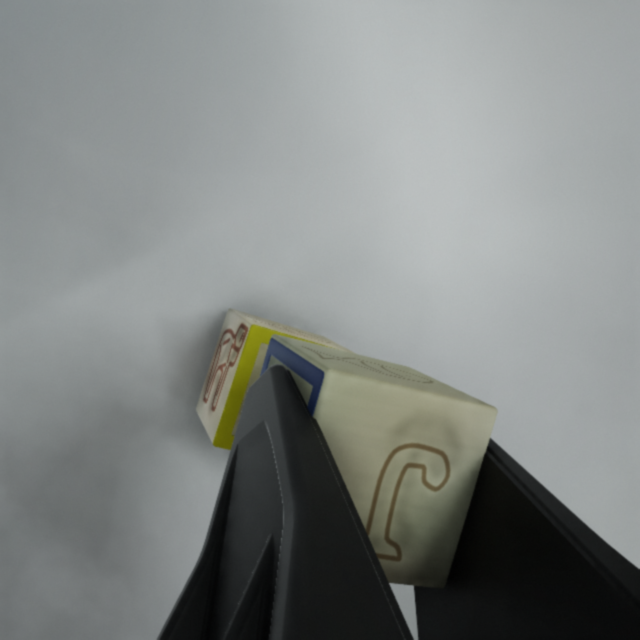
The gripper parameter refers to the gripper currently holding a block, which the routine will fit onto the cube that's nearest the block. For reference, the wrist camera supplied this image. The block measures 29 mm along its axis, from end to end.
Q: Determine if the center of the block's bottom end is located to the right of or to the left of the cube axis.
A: Left
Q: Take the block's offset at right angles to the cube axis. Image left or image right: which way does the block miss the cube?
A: Image left
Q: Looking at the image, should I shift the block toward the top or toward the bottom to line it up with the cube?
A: Shift it toward the bottom of the image.
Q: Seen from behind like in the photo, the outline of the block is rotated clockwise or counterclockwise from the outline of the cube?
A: counterclockwise
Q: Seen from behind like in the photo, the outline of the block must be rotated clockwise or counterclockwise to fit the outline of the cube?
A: clockwise
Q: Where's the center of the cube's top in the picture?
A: (291,400)
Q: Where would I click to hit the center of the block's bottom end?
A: (322,425)
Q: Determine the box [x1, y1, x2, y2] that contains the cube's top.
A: [211, 323, 366, 472]
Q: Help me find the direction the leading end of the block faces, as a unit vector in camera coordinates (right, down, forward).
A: [-0.33, -0.15, 0.93]
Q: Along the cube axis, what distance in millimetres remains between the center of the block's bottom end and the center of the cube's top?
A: 31.6 mm
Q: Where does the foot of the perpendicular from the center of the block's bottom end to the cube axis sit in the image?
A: (337,445)
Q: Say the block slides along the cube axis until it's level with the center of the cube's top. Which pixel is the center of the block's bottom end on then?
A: (278,384)
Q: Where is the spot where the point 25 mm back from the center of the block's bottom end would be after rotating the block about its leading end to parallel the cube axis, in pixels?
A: (376,475)
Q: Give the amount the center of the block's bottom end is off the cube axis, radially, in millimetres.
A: 5.1 mm
